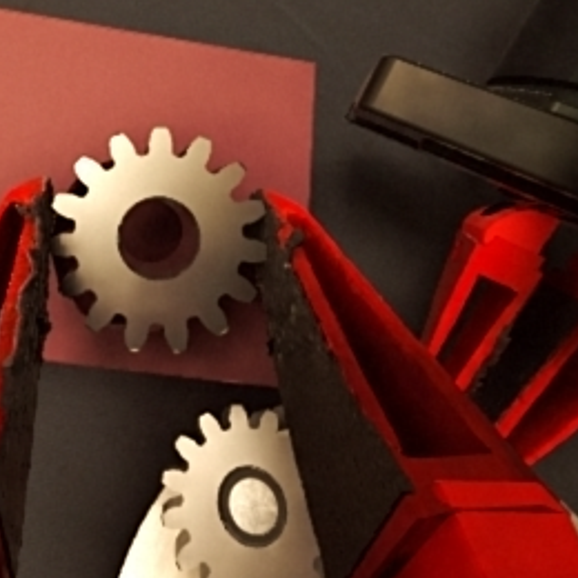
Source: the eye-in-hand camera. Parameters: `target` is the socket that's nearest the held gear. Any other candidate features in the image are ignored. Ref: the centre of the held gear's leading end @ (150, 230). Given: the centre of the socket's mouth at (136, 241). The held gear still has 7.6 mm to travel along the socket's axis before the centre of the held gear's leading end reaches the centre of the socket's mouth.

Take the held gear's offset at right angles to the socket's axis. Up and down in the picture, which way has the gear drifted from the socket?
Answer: Up
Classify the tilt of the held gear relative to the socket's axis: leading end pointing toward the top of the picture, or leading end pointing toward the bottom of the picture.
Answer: up
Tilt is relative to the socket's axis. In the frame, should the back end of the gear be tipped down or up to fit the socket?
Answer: up
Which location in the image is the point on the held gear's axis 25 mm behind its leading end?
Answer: (158, 238)
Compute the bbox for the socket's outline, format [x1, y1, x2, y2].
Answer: [50, 156, 221, 331]
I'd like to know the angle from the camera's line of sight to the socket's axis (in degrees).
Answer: 9°
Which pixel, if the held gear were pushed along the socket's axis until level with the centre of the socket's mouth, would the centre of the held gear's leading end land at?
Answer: (145, 232)
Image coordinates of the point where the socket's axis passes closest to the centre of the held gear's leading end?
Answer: (141, 240)
